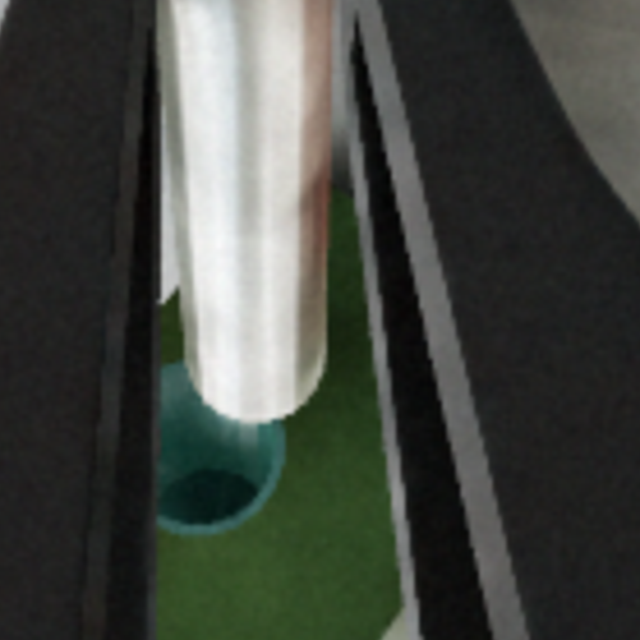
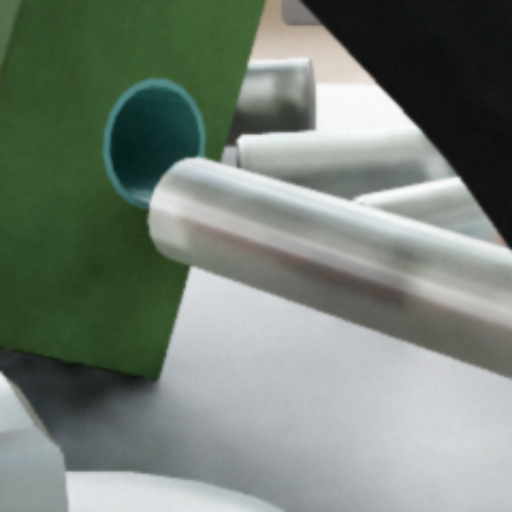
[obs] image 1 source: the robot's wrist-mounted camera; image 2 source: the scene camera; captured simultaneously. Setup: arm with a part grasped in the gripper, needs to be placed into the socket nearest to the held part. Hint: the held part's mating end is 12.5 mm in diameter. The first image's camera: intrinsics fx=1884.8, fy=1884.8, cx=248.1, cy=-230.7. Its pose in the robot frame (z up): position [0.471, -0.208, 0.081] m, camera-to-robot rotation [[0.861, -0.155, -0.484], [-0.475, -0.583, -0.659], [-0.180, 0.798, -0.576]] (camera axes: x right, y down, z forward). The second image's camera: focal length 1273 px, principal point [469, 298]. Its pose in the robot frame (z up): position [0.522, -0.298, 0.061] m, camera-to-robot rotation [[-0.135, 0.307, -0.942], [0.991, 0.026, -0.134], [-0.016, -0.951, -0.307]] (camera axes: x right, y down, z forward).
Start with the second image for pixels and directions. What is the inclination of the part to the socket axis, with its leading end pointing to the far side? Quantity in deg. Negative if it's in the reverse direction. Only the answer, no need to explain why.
-3

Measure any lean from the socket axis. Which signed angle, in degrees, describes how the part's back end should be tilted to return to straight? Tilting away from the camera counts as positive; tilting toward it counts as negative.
-3°

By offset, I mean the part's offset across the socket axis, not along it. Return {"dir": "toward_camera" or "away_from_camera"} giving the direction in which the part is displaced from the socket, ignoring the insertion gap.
{"dir": "toward_camera"}

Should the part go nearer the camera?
No

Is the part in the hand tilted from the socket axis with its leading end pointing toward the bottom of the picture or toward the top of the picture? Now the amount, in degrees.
Up, 6 degrees

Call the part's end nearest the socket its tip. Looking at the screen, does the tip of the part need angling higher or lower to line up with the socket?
Lower

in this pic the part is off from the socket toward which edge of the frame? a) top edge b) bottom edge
b

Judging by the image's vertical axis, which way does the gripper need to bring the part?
Up
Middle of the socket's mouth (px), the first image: [198, 444]
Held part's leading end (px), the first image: [255, 361]
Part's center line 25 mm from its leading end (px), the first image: [251, 226]
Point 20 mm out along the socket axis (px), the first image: [189, 374]
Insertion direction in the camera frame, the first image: [0.02, 0.59, 0.81]
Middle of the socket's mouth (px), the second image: [156, 144]
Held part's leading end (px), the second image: [179, 206]
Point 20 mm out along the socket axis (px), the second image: [273, 161]
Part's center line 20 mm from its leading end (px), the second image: [306, 247]
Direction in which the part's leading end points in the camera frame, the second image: [-0.82, -0.26, 0.51]
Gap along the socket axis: 8.5 mm
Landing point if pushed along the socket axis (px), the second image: [132, 197]
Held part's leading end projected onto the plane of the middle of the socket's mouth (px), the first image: [257, 391]

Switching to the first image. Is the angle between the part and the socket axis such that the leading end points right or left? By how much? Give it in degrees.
Left, 1 degree

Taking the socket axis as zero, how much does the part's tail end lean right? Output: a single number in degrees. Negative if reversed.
1
